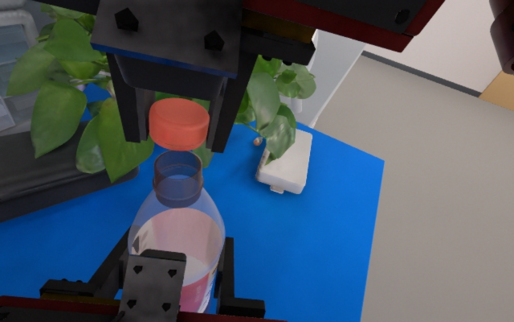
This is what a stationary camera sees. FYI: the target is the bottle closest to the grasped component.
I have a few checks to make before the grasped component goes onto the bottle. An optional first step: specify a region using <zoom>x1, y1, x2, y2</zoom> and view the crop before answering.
<zoom>100, 80, 230, 210</zoom>
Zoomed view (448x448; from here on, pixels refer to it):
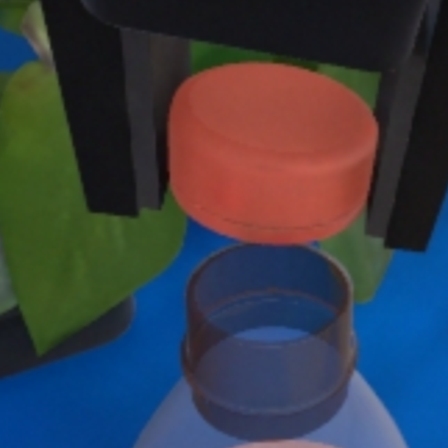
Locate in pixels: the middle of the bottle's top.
(271, 289)
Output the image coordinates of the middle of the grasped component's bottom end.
(271, 187)
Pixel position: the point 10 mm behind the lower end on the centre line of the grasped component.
(276, 134)
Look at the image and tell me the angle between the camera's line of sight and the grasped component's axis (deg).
55
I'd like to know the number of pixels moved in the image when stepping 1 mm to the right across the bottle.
6.7
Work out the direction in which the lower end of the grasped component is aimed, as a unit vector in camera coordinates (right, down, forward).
[-0.26, 0.75, 0.61]
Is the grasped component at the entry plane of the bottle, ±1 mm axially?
No
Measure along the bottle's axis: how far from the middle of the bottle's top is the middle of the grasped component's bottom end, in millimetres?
11.3 mm
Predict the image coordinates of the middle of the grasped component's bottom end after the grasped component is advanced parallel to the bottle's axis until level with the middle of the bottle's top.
(271, 241)
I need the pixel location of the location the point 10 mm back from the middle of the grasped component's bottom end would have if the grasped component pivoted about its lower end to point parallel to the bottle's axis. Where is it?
(271, 135)
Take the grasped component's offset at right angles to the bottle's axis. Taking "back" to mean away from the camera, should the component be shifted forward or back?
forward
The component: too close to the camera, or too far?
Too far
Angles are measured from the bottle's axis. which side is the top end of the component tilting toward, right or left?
right
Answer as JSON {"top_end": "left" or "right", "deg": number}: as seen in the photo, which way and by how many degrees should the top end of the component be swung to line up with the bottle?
{"top_end": "left", "deg": 4}
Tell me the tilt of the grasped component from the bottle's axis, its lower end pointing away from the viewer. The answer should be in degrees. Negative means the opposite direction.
-2
